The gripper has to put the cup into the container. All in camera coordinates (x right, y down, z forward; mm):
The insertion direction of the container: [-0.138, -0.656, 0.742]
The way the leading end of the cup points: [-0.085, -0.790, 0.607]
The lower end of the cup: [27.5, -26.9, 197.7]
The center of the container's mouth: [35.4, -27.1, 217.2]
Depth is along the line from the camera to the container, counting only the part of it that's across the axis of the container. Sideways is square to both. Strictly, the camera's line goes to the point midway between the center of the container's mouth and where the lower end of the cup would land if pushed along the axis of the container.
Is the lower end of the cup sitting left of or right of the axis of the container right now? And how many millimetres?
3.5 mm left
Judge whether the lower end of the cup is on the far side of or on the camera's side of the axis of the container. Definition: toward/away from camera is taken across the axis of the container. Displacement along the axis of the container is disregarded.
Camera's side
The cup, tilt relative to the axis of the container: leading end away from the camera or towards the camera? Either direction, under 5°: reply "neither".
Towards
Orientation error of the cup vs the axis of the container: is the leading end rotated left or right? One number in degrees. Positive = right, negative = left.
7
